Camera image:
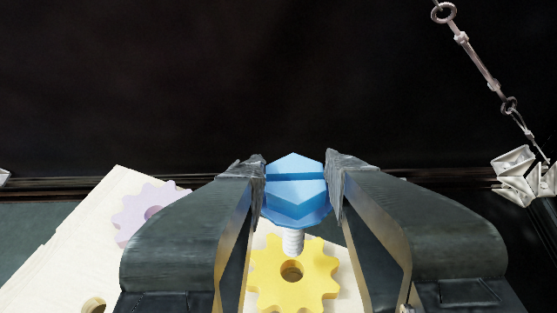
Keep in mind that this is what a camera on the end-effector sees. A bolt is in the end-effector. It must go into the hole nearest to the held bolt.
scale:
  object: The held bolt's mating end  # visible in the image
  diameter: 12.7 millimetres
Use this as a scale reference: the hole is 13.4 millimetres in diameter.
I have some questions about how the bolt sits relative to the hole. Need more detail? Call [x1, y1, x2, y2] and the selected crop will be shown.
[240, 180, 360, 300]
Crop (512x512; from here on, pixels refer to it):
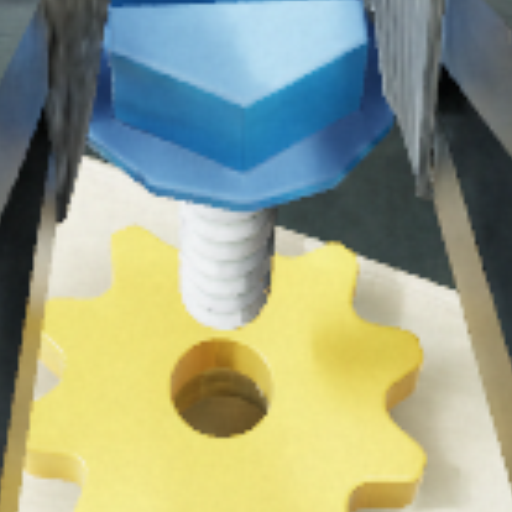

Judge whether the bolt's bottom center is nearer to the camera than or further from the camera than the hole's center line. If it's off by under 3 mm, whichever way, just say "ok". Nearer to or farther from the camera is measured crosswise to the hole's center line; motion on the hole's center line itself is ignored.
Further

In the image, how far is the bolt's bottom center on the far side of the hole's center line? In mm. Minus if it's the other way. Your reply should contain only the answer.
4.2

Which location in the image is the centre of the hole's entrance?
(221, 386)

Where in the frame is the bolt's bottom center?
(226, 288)

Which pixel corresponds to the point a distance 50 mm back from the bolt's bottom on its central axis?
(233, 42)

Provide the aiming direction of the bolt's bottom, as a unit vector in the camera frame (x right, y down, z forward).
[0.02, 0.67, 0.74]

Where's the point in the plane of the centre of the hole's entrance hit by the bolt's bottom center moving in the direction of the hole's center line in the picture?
(223, 356)

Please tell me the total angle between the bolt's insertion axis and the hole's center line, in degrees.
1.0 degrees
